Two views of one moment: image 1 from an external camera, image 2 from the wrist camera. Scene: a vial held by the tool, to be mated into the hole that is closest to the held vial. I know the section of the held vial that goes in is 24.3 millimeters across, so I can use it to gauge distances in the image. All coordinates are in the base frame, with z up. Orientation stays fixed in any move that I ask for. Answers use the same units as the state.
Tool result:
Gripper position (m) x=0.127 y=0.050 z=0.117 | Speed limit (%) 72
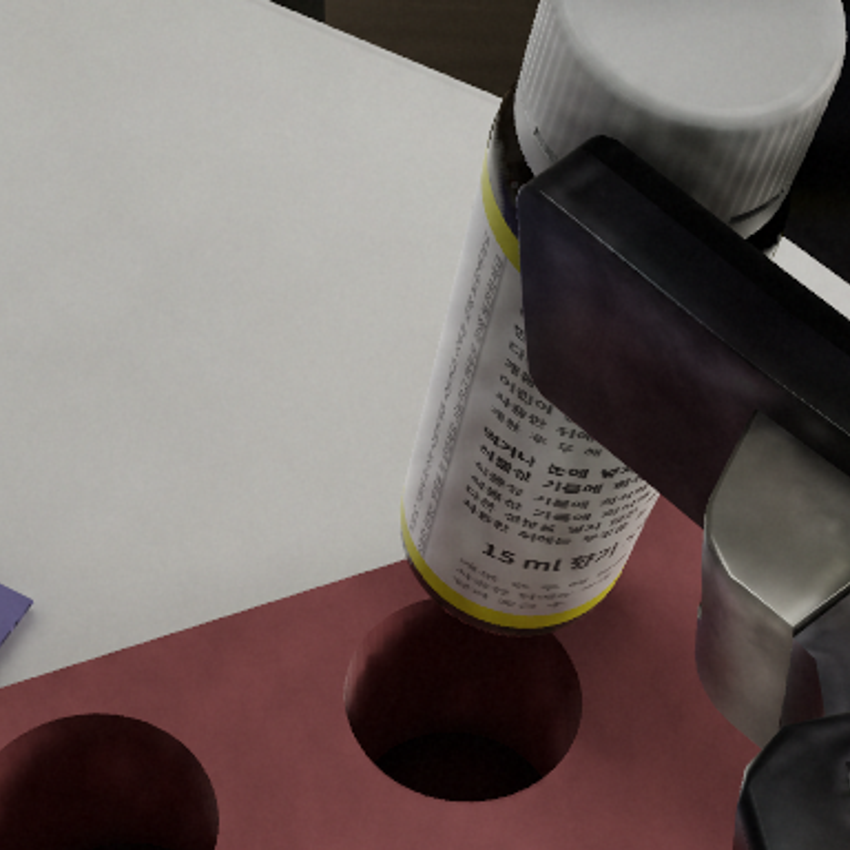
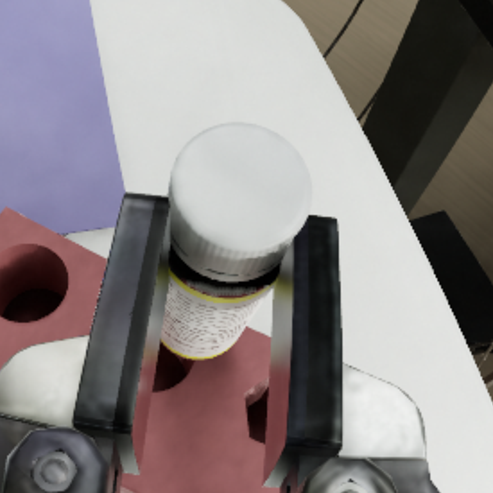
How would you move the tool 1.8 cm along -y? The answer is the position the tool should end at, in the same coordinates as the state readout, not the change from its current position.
x=0.127 y=0.032 z=0.117
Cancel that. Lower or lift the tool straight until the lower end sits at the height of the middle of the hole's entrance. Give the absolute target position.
x=0.127 y=0.050 z=0.104
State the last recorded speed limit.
72%
